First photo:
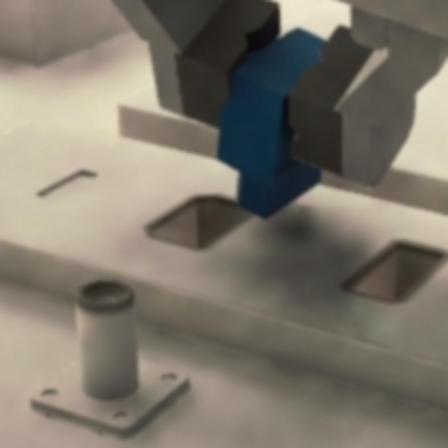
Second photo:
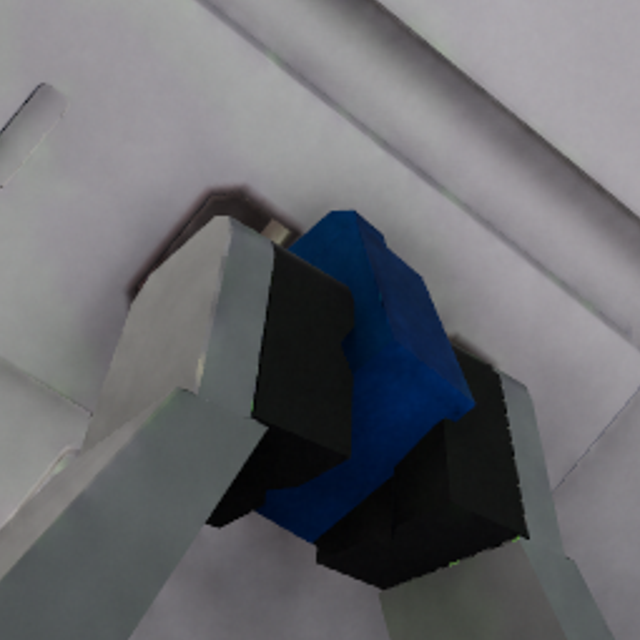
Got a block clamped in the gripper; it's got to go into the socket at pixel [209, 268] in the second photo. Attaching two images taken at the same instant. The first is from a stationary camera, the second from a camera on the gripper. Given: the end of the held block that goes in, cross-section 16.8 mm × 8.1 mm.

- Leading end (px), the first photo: (275, 192)
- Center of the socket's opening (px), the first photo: (201, 219)
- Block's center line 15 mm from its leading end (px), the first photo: (284, 117)
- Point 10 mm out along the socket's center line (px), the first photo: (201, 165)
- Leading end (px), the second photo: (314, 260)
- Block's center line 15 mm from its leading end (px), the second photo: (333, 352)
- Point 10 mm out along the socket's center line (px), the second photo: (203, 310)
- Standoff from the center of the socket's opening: 4 mm
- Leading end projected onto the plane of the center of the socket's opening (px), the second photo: (312, 247)
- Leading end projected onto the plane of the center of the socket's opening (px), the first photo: (274, 211)
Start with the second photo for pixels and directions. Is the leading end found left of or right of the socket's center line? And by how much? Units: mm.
13 mm right
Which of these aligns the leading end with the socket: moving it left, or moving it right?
Left
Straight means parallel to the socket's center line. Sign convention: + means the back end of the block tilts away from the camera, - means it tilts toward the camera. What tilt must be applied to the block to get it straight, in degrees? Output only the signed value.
-11.0
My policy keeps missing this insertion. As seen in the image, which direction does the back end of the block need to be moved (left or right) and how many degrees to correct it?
Left, 2.3 degrees
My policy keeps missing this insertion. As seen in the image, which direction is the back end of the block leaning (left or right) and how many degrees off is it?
Right, 2.3 degrees
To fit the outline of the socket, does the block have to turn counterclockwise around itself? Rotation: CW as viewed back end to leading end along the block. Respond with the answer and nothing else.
Yes
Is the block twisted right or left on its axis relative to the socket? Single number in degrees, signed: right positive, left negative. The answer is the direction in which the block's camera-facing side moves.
6.9
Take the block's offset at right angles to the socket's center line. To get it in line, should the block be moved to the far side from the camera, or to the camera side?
To the far side from the camera, 2 mm.
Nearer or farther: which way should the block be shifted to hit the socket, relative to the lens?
Farther
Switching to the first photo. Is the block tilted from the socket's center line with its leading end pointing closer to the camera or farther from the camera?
Farther
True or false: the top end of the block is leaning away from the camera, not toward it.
False
